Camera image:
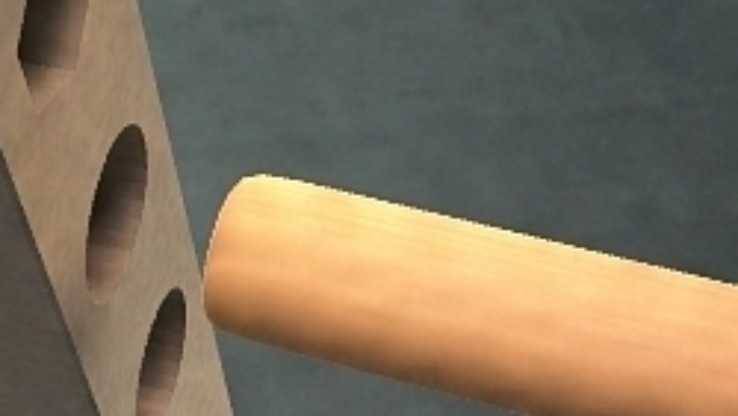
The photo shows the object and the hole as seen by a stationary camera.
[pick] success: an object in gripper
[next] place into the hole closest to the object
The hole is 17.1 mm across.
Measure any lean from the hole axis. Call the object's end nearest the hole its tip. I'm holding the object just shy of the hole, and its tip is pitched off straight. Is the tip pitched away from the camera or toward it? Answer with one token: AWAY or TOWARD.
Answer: TOWARD
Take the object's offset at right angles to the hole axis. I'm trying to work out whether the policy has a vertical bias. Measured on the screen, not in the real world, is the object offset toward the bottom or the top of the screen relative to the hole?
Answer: Bottom
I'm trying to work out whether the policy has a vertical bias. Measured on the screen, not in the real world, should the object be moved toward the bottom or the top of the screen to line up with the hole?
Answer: Top
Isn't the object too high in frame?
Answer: No
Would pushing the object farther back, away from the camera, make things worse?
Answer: No
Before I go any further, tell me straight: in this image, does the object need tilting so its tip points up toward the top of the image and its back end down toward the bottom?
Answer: No
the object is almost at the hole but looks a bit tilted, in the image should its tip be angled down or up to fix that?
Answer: its tip should be angled down.
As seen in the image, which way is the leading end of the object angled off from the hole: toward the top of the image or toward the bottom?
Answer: top
